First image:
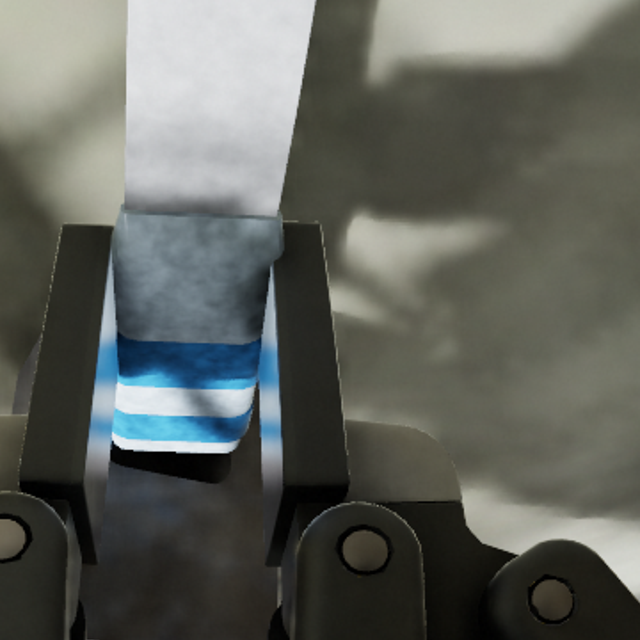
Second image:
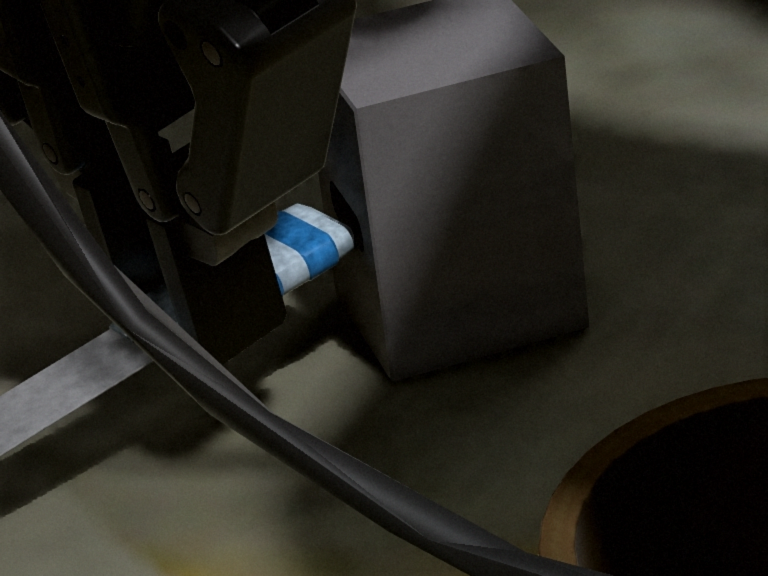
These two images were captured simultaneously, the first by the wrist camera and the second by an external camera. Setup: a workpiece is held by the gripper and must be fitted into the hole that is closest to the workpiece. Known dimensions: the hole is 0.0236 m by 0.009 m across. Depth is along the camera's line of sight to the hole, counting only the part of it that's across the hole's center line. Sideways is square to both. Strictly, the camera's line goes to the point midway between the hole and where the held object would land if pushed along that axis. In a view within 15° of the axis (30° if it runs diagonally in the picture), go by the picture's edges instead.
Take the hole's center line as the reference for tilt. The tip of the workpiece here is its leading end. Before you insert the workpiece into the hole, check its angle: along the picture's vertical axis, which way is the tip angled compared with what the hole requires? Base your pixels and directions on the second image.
Up

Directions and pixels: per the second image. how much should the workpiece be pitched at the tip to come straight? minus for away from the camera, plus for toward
+15°

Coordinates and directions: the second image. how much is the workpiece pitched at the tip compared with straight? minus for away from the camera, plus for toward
-15°
